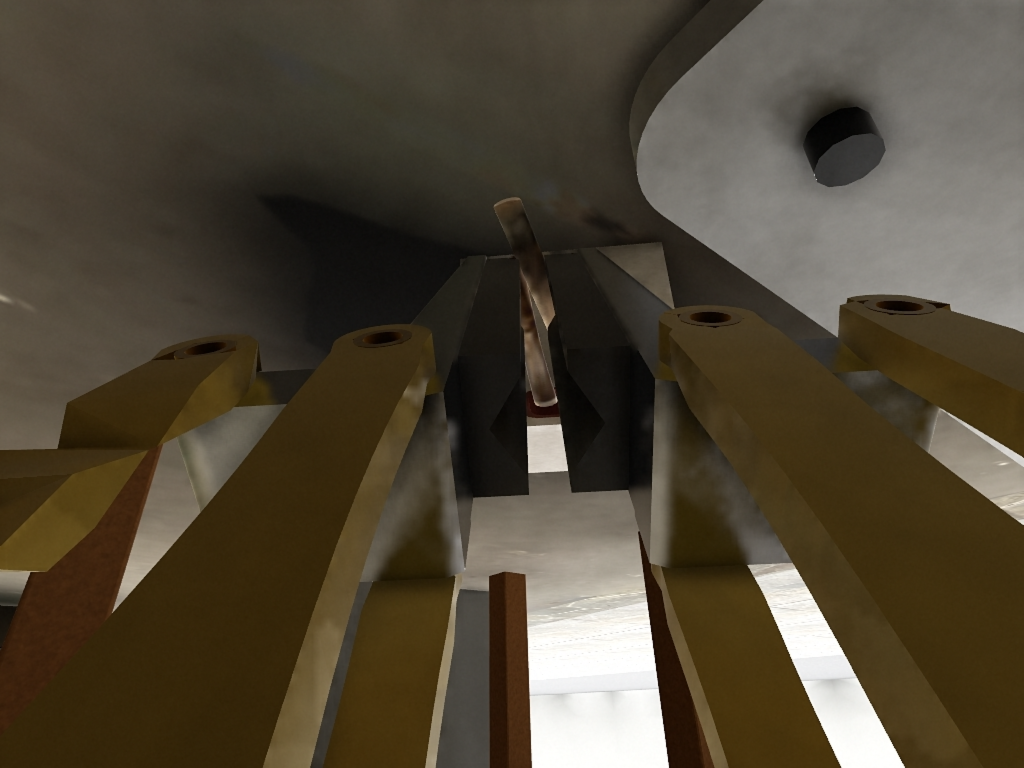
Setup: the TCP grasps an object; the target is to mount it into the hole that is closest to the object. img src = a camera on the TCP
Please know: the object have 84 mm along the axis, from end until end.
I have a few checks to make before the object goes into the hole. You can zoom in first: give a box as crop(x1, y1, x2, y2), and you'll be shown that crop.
crop(440, 260, 660, 480)
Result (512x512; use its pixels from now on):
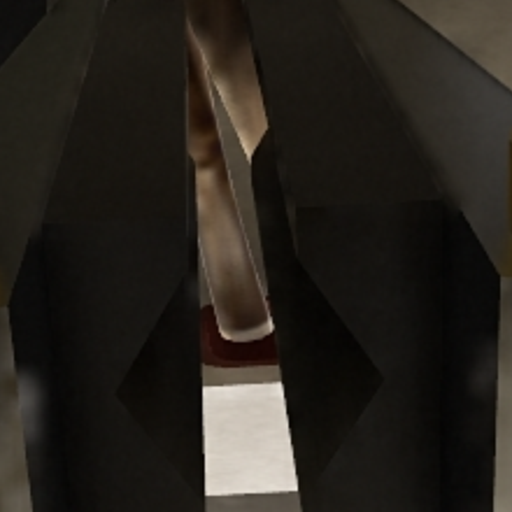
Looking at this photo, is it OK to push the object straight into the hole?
No. Swing the object's rear end 8 degrees right, pivoting on its leading end. Then guide it straight in.
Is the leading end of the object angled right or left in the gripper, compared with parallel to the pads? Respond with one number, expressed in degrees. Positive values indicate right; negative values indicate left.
+11
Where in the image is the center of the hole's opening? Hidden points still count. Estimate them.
(301, 326)
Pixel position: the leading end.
(299, 325)
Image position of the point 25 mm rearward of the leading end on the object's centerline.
(265, 231)
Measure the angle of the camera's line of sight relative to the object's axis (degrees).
30
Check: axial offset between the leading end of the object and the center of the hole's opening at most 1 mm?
Yes
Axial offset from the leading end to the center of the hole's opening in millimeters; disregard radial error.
1 mm
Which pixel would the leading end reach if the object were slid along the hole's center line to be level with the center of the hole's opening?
(299, 327)
